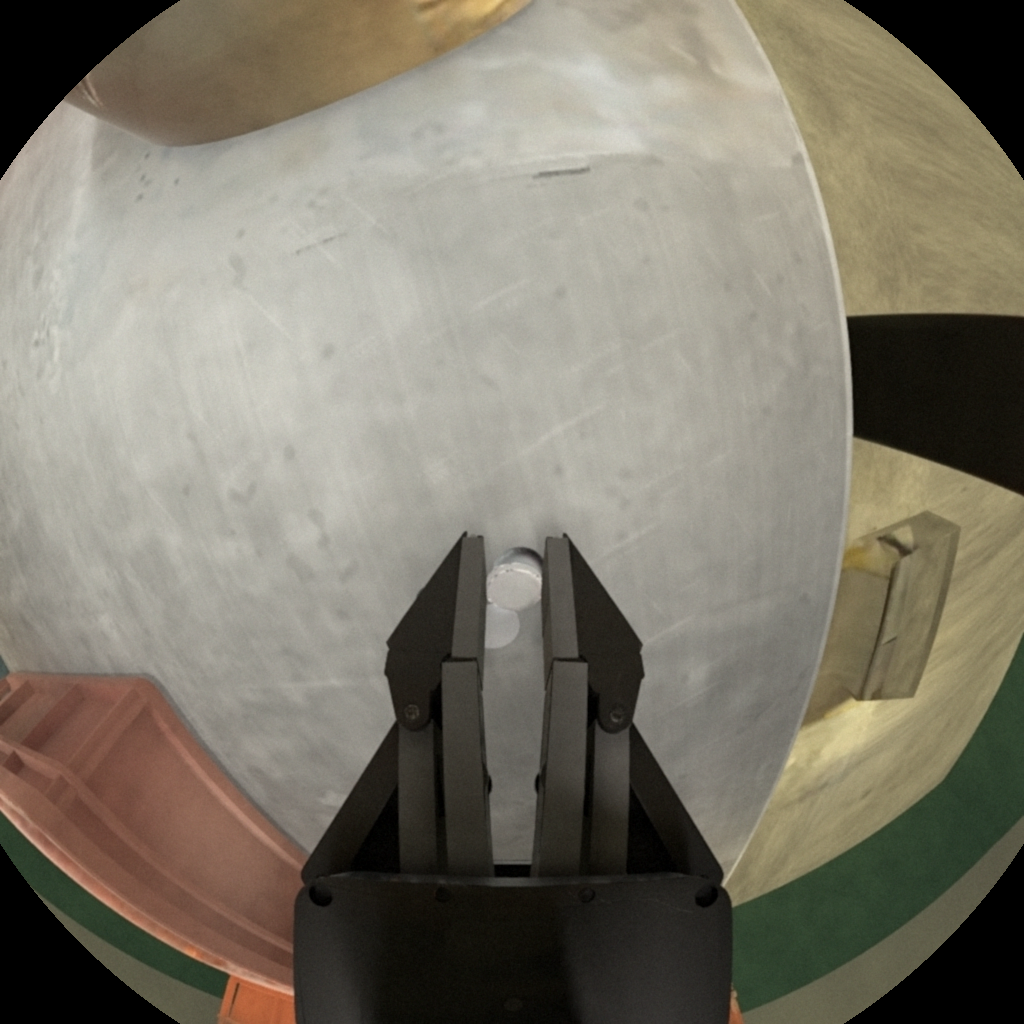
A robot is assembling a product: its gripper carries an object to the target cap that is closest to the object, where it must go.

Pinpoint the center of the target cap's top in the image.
(520, 574)

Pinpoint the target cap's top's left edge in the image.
(492, 577)

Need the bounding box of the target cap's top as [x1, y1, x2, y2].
[492, 549, 547, 597]

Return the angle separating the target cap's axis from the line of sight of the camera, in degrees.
27

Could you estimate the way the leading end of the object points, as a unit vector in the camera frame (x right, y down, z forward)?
[-0.04, -0.51, 0.86]

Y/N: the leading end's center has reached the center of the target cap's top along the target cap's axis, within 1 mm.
no

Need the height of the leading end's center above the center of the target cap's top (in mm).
11

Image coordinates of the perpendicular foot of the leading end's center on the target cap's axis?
(521, 589)

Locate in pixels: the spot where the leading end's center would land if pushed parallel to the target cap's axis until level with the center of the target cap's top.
(512, 570)

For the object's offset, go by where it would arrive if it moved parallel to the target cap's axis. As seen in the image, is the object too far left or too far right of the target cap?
Too far left

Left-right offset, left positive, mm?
2 mm

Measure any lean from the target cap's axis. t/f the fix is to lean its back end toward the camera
true

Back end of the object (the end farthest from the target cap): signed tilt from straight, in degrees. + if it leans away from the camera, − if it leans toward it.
12°

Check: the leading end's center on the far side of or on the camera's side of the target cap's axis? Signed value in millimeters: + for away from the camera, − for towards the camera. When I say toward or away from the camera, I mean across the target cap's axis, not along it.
-2
